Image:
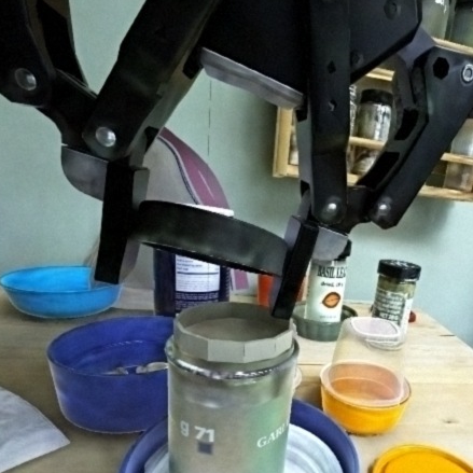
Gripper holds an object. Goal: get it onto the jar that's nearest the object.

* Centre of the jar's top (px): (237, 319)
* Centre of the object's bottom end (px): (211, 260)
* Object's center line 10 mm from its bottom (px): (217, 232)
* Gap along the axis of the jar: 22.2 mm
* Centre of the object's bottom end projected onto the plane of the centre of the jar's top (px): (209, 319)
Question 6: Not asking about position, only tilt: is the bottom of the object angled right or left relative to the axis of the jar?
Left
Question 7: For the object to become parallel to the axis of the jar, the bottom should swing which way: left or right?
Right
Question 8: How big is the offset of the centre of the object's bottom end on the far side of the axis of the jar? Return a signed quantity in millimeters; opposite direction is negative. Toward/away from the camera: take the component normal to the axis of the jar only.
-0.9
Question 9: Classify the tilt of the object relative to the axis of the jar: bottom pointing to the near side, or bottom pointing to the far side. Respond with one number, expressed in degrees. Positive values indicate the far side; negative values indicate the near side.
-15
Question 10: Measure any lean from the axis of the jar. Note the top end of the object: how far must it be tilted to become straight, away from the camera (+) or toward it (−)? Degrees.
-15°
